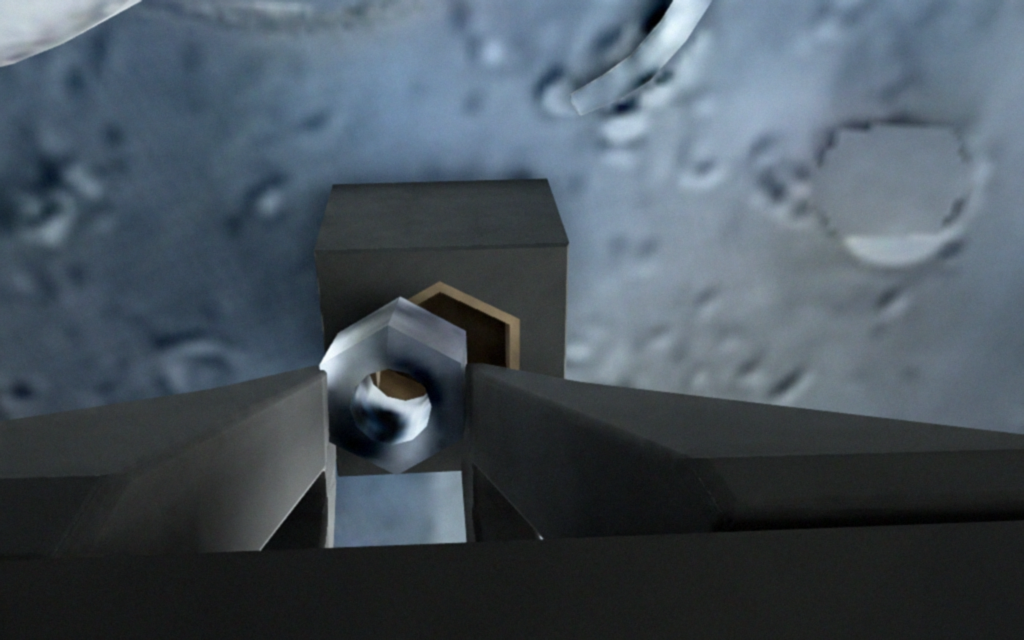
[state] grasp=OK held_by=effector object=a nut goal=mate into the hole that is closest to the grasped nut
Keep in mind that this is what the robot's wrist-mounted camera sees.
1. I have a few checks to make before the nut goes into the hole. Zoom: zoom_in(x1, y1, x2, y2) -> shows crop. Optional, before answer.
zoom_in(240, 180, 610, 550)
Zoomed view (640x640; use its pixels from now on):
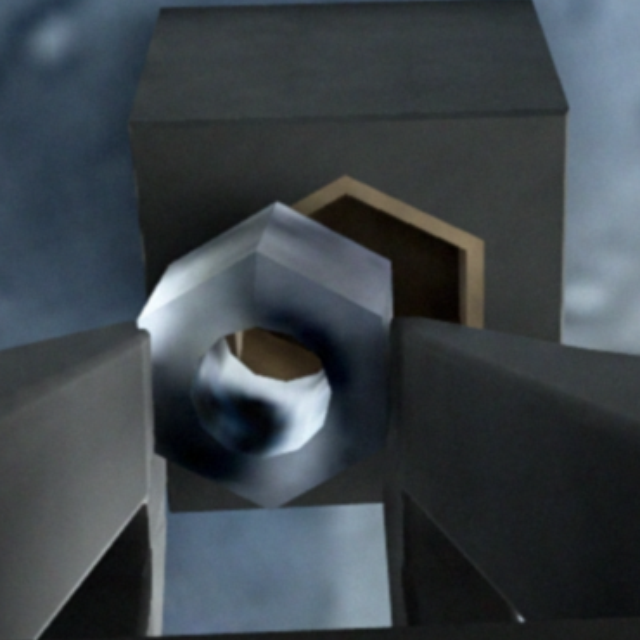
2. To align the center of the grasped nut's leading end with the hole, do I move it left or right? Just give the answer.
right
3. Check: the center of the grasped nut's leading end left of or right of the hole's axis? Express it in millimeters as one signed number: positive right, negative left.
-4.6
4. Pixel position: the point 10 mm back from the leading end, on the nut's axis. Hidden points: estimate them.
[265, 378]
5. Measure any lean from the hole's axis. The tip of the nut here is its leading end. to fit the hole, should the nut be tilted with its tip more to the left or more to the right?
left
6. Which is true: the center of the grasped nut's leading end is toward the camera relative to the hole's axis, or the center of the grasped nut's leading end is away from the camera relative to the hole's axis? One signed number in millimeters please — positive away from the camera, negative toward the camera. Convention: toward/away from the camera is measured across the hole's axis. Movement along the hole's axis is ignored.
-0.9
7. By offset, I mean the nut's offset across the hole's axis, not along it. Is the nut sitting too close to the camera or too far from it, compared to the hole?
Too close
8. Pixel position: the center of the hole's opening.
[351, 313]
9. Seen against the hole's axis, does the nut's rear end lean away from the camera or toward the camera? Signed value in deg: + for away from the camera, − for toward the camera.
-9.6
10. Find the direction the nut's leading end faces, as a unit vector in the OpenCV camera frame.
[0.00, -0.29, 0.96]
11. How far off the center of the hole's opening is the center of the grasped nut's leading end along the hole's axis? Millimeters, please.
3.1 mm
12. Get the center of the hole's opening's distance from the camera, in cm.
11.5 cm
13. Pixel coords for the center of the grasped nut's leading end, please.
[283, 323]
